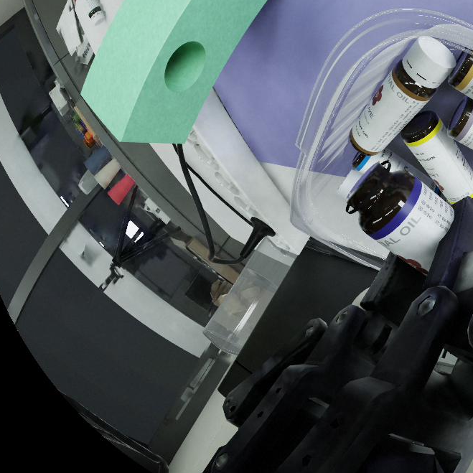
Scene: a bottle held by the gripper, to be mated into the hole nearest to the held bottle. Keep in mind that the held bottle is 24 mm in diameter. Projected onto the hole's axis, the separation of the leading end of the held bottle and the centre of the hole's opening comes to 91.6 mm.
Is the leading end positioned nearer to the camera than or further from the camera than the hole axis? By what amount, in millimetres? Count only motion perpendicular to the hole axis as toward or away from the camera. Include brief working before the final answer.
Leading end at (361, 182), hole at (185, 67)
Gap along the axis ≈ 91.6 mm
Pushed straight in, it lands at (164, 59)
Its miss has a component of 22.2 px nearer to the camera
Scale that way ≈ 1.48 px/mm
Offset = 22.2 / 1.48 = 15.0 mm
Final answer: 15.0 mm nearer

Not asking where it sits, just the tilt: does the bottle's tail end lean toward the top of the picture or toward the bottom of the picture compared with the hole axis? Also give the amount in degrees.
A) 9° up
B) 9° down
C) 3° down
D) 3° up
B

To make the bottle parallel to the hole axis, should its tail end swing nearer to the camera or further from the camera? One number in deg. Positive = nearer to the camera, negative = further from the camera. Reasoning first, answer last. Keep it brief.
If it were straight, the bottle would be seen about 93° from end-on
It's seen about 100° from end-on
Its tail end leans 100 - 93 = 7° further from the camera, so its leading end points nearer to the camera
Final answer: +7
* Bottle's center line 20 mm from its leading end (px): (409, 219)
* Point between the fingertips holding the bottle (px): (448, 232)
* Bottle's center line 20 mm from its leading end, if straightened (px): (416, 212)
